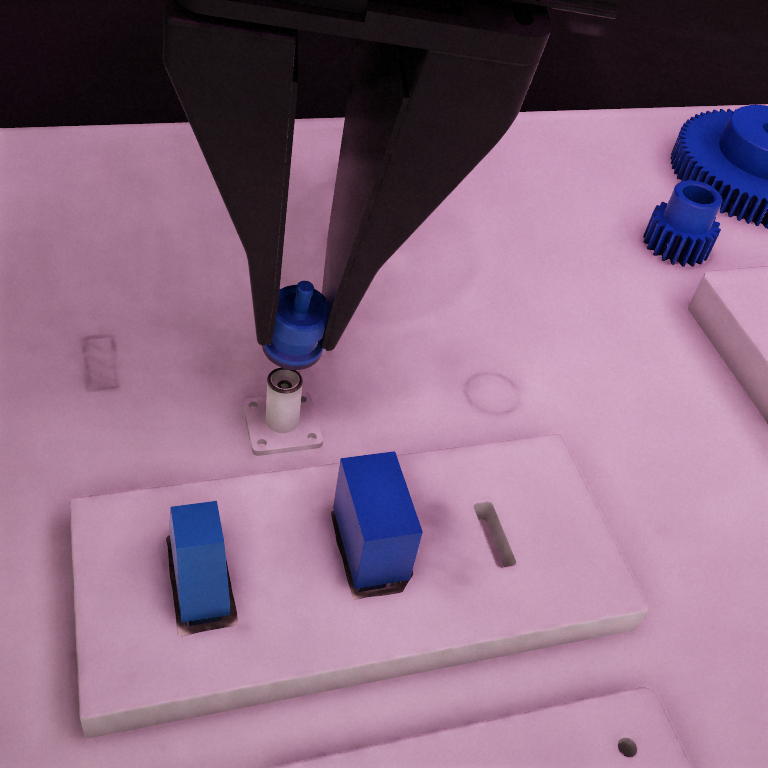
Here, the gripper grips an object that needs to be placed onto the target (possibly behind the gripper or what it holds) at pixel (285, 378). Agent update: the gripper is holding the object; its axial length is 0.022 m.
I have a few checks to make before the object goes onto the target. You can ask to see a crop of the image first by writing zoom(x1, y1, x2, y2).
zoom(190, 250, 390, 450)
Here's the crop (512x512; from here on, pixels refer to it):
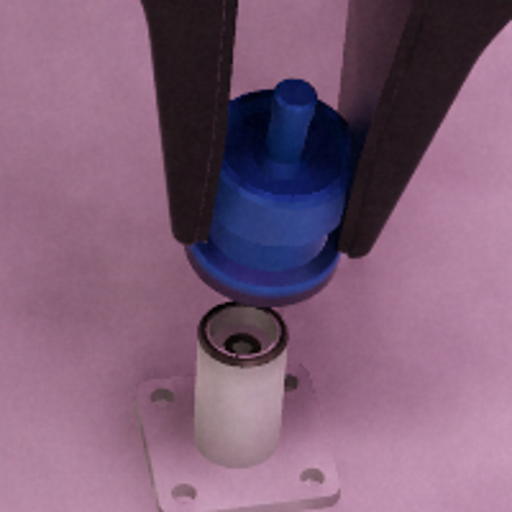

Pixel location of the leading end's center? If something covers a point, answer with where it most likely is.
(261, 246)

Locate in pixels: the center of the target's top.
(243, 330)

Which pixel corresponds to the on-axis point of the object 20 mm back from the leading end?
(292, 108)

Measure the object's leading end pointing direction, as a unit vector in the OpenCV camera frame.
[-0.21, 0.56, 0.80]

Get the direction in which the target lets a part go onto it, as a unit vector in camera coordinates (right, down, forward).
[-0.12, 0.68, 0.72]

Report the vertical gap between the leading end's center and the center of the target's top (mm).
7 mm

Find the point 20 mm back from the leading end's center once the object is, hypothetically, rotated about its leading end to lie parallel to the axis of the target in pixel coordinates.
(273, 80)

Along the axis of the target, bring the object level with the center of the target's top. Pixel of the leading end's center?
(258, 297)

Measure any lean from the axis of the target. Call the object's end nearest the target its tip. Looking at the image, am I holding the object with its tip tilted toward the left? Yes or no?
Yes

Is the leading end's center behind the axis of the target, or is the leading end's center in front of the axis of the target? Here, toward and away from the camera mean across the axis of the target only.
behind

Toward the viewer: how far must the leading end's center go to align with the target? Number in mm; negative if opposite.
4

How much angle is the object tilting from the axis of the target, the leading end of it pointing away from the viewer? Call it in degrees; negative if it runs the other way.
9

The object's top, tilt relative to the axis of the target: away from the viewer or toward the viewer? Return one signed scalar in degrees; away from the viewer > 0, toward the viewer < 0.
-9
